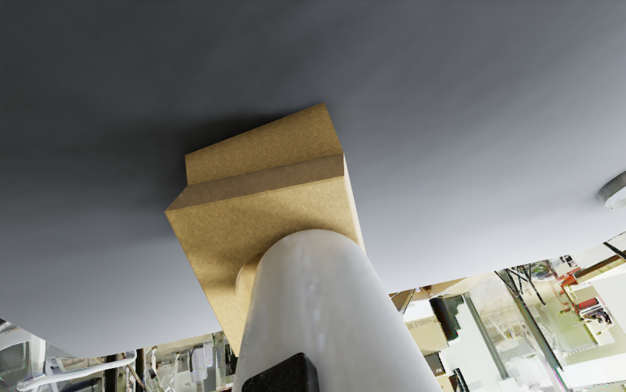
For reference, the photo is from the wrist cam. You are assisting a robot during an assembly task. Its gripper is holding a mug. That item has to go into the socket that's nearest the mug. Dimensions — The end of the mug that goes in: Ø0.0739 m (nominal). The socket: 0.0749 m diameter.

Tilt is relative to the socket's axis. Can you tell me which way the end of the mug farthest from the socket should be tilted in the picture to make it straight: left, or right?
Left
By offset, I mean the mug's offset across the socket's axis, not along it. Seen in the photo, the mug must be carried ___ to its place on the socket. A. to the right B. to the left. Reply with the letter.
B
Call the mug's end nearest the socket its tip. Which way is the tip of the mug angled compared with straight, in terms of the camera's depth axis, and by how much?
Away from the camera, 7°
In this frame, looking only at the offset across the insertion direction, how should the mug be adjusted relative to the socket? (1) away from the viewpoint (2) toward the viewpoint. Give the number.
1
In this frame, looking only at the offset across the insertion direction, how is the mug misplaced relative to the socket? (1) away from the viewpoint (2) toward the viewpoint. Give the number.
2
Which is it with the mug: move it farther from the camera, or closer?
Move it farther from the camera, 21.6 mm.
